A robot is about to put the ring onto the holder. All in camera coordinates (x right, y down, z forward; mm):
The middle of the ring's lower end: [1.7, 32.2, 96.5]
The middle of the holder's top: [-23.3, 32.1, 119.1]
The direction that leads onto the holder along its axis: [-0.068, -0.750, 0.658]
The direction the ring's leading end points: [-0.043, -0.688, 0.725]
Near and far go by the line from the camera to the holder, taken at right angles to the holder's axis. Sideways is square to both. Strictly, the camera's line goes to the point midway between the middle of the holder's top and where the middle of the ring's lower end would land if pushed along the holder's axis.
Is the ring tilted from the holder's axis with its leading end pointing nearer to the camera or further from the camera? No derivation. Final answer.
Further
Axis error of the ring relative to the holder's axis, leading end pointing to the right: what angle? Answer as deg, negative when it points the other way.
1.8
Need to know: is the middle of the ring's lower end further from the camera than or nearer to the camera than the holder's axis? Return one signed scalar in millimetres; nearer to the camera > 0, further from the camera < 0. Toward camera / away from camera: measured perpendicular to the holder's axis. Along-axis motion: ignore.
18.6
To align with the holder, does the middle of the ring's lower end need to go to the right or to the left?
Left
